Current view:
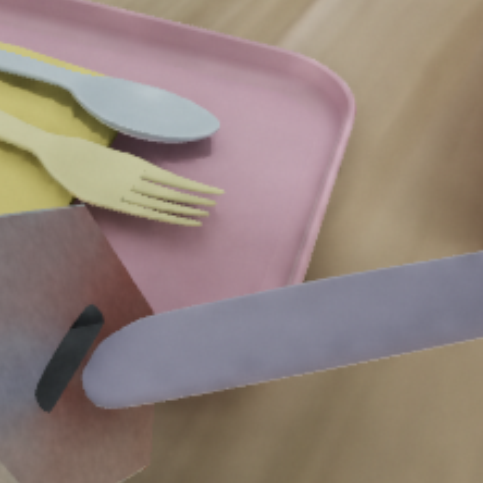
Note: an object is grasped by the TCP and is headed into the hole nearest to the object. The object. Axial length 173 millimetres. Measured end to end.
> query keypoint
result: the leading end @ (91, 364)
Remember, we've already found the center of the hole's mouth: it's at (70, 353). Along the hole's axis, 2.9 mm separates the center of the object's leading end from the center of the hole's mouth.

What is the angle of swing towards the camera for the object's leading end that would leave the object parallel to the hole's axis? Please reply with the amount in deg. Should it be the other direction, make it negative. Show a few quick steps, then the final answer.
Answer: If it were straight, the object would be seen about 50° from end-on
It's seen about 50° from end-on
Its back end leans 50 - 50 = 0°
=> 0
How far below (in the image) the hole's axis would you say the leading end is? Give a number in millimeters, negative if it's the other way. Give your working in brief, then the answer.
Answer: Leading end at (91, 364), hole at (70, 353)
Gap along the axis ≈ 2.9 mm
Pushed straight in, it lands at (77, 366)
Its miss has a component of 13.7 px toward the bottom of the picture
Scale that way ≈ 6.35 px/mm
Offset = 13.7 / 6.35 = 2.2 mm
=> 2.2
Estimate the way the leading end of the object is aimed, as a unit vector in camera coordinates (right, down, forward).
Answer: [-0.83, 0.15, 0.54]
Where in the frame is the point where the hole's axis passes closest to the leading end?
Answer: (84, 351)
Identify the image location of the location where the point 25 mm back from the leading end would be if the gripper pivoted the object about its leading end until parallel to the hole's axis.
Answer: (227, 341)
